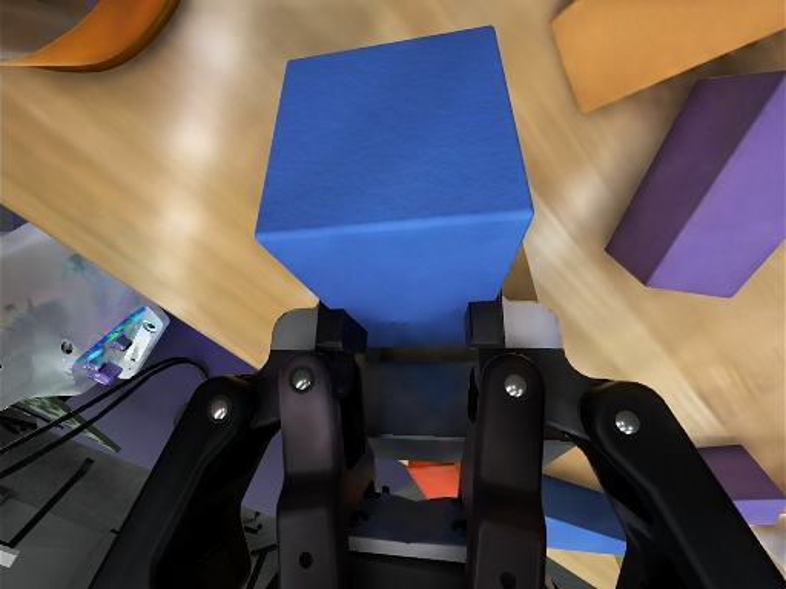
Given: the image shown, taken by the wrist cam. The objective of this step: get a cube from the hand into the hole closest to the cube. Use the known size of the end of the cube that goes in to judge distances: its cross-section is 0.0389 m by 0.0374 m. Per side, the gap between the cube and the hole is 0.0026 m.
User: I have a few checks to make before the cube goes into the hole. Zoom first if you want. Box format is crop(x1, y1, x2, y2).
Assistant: crop(110, 0, 590, 480)
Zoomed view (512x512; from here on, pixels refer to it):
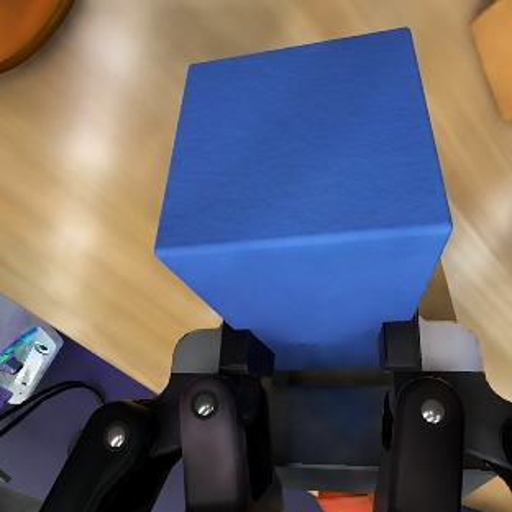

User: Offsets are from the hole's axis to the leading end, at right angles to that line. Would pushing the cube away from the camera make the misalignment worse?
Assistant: Yes

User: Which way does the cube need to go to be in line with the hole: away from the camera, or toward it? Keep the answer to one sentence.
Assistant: It needs to go toward the camera.

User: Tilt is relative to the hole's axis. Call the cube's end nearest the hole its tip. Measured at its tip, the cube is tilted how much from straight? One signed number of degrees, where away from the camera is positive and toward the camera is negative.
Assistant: +15°

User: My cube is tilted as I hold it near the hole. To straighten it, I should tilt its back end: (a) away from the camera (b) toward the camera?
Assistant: a

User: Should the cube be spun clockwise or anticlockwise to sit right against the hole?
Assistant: clockwise

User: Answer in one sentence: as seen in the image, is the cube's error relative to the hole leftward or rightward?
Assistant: Its error is leftward.

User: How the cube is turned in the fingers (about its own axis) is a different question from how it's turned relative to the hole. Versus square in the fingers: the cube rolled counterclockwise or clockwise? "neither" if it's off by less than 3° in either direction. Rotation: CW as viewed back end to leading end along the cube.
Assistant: neither

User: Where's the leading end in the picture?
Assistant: (329, 315)

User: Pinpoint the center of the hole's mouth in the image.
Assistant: (334, 329)

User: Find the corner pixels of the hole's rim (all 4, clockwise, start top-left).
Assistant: (283, 287), (389, 281), (402, 385), (270, 386)

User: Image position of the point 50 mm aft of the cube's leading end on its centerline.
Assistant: (312, 232)

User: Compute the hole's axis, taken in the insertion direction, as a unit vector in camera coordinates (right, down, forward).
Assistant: [0.17, 0.59, 0.79]

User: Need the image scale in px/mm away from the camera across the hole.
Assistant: 2.3

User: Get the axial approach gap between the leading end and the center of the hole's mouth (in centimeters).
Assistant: 0.55 cm

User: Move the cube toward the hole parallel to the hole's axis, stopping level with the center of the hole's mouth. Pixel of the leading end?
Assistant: (331, 324)

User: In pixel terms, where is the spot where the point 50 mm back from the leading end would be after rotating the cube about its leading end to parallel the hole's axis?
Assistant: (308, 189)
